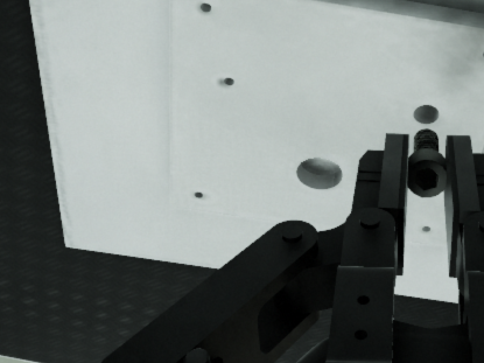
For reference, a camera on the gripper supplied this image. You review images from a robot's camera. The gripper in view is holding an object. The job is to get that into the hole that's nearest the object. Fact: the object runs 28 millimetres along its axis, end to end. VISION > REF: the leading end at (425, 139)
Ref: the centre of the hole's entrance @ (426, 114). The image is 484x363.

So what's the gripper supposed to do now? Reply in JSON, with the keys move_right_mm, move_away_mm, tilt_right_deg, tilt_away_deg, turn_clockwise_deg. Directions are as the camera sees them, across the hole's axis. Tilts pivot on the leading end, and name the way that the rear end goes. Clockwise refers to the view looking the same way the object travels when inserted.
{"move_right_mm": 0.3, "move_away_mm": 4.8, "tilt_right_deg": 0, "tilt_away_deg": 21, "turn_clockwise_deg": 0}
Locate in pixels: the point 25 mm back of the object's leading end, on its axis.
(426, 174)
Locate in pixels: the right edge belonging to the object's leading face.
(438, 139)
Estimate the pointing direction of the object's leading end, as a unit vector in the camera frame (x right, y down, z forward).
[0.07, -0.33, 0.94]
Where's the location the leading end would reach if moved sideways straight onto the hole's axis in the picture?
(427, 149)
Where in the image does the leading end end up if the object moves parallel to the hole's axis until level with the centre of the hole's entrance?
(425, 104)
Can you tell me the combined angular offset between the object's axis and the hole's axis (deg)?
21°
